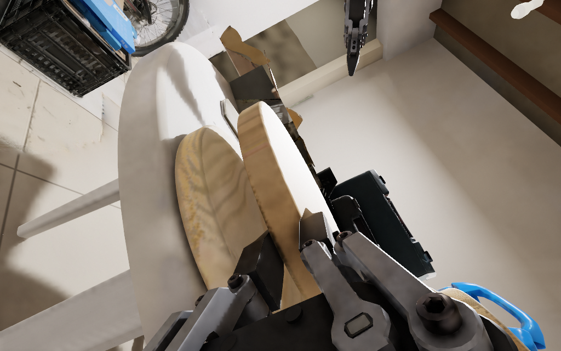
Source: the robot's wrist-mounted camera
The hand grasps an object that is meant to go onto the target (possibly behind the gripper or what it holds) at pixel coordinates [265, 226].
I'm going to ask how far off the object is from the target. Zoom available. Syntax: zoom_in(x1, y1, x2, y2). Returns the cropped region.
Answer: zoom_in(110, 1, 460, 351)
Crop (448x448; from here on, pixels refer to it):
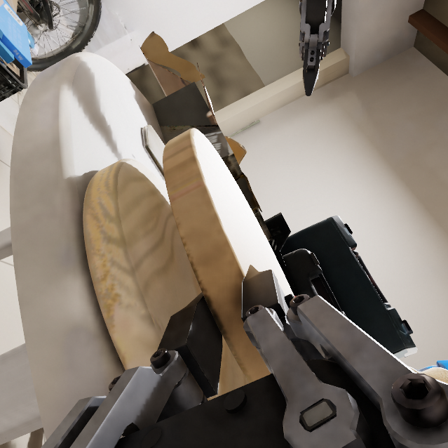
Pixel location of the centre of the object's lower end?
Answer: (242, 274)
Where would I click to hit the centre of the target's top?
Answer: (199, 288)
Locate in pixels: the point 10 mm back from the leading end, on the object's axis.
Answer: (255, 268)
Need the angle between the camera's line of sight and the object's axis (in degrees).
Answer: 80
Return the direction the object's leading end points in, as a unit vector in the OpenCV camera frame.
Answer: [-0.88, 0.44, 0.18]
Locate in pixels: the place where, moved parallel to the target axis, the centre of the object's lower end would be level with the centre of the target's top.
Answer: (201, 293)
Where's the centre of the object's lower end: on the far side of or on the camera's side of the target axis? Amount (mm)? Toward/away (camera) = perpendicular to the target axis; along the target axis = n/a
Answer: Hard to tell from this view: probably between 1.0 mm to the camera's side and 12.0 mm to the far side. A closer look or another angle would help.
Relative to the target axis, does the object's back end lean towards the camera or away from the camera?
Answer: towards
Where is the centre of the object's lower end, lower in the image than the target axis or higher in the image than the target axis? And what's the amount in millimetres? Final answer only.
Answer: 3.3 mm lower
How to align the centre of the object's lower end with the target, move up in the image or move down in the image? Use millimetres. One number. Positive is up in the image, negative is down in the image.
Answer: 3.3
